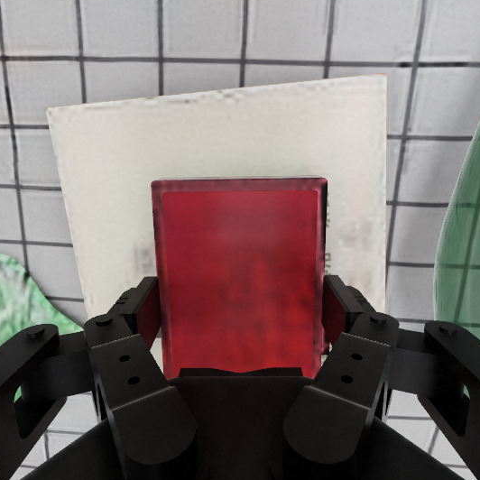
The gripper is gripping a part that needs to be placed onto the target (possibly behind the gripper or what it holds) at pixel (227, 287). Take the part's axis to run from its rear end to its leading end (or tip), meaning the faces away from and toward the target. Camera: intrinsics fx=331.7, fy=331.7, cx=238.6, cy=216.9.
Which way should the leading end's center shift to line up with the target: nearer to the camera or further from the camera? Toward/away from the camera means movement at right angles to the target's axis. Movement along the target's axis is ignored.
Further

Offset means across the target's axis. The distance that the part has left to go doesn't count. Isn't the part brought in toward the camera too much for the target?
Yes

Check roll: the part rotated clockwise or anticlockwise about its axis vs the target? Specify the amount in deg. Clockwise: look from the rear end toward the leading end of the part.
4 degrees clockwise

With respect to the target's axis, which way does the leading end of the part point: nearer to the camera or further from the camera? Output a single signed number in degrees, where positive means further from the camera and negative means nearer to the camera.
+2

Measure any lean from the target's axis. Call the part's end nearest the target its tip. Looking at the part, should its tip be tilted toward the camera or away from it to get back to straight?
toward

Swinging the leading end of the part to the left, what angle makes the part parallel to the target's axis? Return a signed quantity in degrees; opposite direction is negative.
-4

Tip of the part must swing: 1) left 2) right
2
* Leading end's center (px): (241, 302)
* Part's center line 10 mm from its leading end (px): (241, 312)
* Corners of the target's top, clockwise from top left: (42, 106), (388, 69), (385, 441), (111, 442)
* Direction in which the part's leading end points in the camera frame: [0.00, -0.20, 0.98]
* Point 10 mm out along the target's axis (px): (225, 295)
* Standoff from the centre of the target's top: 18.9 mm
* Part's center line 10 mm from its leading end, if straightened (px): (239, 312)
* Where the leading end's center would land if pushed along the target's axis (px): (243, 285)
